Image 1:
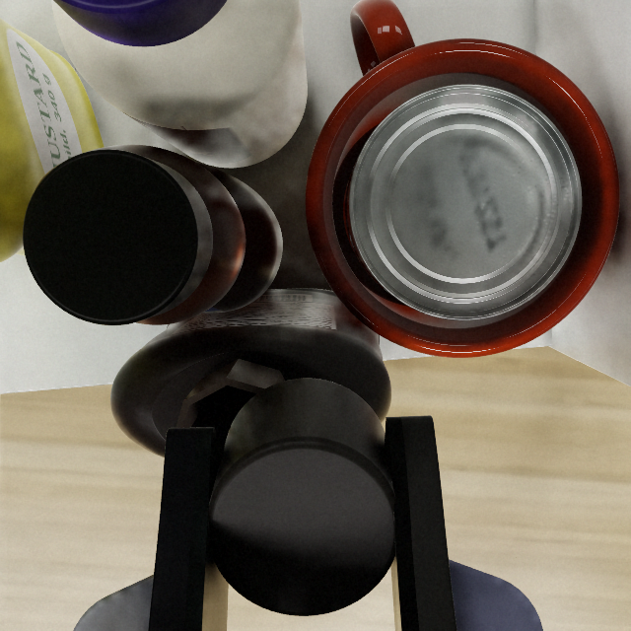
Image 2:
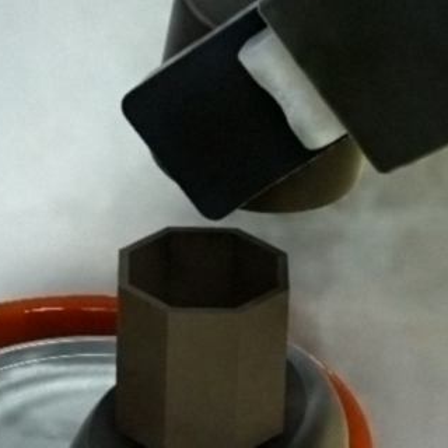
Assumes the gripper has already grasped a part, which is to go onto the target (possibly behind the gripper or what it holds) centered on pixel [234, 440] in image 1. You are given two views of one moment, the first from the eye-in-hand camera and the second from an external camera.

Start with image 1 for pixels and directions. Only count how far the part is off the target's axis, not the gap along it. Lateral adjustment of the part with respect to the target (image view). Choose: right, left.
Left

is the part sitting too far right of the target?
yes

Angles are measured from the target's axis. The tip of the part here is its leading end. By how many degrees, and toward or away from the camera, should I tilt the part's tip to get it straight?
7 degrees, away from the camera.

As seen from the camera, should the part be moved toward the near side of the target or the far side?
far

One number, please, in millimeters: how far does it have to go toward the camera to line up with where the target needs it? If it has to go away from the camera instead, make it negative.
-3.4 mm

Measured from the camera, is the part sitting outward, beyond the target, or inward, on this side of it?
Inward
